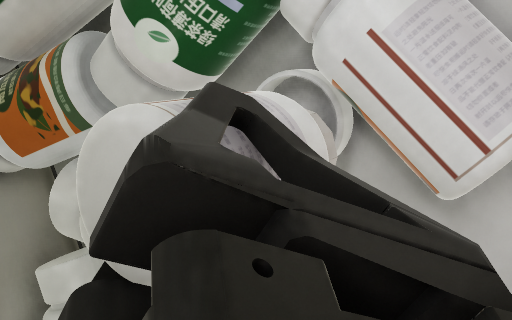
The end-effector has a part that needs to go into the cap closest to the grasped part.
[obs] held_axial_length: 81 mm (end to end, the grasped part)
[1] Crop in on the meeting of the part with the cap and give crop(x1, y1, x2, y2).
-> crop(210, 40, 460, 290)
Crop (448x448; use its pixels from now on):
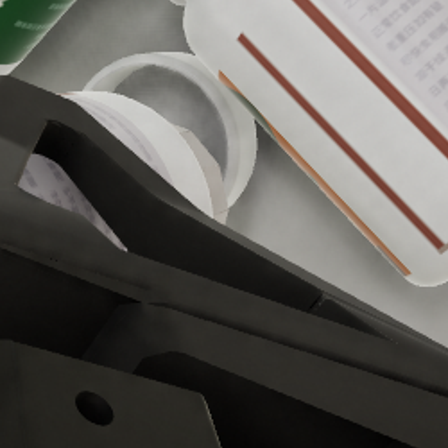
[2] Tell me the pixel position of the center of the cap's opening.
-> (146, 149)
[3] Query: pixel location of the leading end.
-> (151, 201)
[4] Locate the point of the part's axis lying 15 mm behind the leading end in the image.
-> (112, 212)
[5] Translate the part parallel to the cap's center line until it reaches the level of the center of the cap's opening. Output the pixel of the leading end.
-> (169, 192)
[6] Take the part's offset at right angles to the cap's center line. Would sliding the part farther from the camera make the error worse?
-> No
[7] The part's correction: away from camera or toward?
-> Away from the camera.
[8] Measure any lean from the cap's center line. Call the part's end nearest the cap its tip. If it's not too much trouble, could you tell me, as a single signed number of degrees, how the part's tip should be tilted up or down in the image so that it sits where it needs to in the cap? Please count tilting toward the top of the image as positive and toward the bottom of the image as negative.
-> +4°
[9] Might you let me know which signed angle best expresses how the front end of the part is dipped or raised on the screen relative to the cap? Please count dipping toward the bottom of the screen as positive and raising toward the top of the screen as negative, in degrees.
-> +4°
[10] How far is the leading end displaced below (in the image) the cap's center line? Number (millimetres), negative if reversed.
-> 10.4
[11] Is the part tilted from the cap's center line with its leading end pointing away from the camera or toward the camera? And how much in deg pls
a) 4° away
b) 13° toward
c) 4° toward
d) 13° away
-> c
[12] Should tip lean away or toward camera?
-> away
